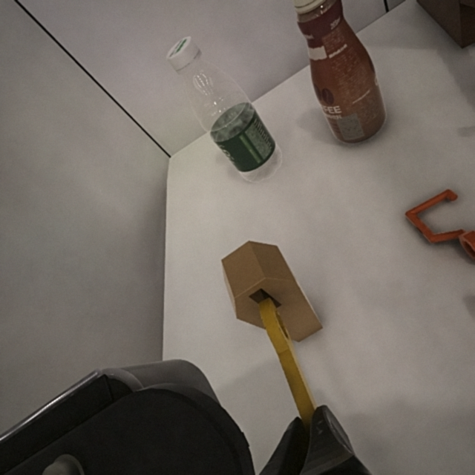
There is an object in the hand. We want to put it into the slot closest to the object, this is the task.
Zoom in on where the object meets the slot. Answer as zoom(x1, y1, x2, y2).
zoom(150, 260, 350, 460)
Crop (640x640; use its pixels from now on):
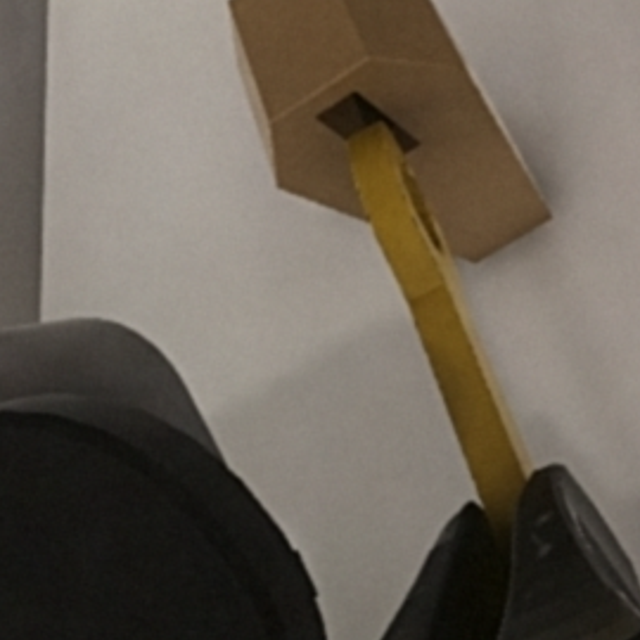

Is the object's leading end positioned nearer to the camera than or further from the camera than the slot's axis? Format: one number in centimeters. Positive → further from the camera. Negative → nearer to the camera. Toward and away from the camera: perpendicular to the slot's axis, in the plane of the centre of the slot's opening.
0.02

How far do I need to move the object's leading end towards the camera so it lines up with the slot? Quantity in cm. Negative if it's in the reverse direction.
0.02

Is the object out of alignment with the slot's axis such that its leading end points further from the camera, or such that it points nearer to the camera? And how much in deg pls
3° further

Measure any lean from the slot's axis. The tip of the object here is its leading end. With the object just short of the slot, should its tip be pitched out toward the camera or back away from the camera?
Out toward the camera

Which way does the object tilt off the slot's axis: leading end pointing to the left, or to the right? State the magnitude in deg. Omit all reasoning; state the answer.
1° right

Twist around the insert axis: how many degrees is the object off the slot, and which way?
9°, clockwise

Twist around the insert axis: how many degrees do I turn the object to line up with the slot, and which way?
9°, counterclockwise

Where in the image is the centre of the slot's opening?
[370, 131]

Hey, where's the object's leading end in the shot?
[370, 135]

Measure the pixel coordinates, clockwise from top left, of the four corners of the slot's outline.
[313, 117], [355, 90], [421, 144], [383, 168]

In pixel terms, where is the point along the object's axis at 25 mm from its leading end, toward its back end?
[409, 234]

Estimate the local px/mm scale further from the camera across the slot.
2.6

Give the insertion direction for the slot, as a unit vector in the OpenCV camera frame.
[-0.27, -0.66, 0.70]

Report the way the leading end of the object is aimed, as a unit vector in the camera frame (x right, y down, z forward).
[-0.24, -0.64, 0.73]

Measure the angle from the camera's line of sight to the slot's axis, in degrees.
57

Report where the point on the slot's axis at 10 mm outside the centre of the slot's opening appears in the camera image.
[386, 169]

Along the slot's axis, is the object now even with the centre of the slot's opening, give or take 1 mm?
Yes

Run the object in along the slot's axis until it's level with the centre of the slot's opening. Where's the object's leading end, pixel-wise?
[369, 132]

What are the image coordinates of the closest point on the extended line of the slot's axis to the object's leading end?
[371, 134]
